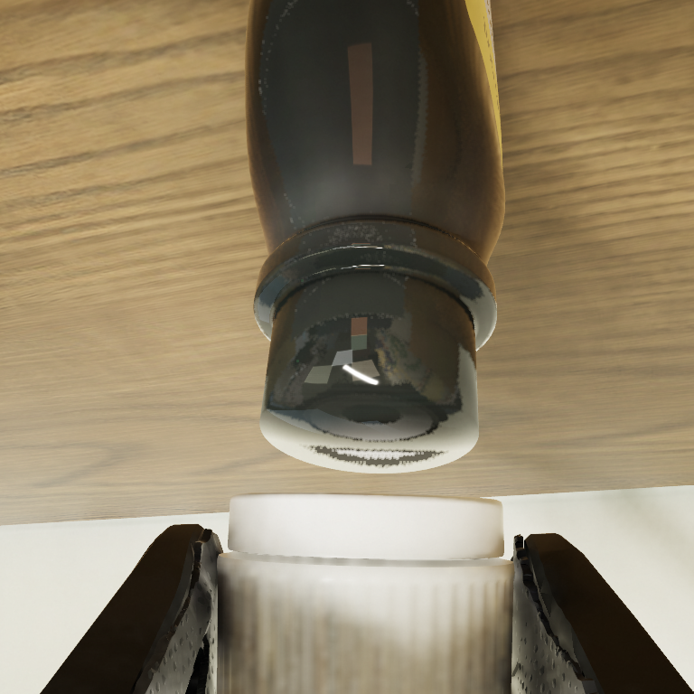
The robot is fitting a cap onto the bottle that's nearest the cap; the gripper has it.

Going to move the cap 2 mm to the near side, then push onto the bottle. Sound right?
No. Swing the cap's rear end 17 deg to the near side, pivoting on its leading end. Then make that move, and push it straight on.

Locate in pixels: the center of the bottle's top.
(368, 434)

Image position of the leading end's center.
(365, 497)

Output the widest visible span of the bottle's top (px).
221

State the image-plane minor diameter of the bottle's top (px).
89

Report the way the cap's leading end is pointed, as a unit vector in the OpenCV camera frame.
[0.02, -0.97, 0.24]

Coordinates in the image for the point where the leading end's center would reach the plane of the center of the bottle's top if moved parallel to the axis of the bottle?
(368, 441)
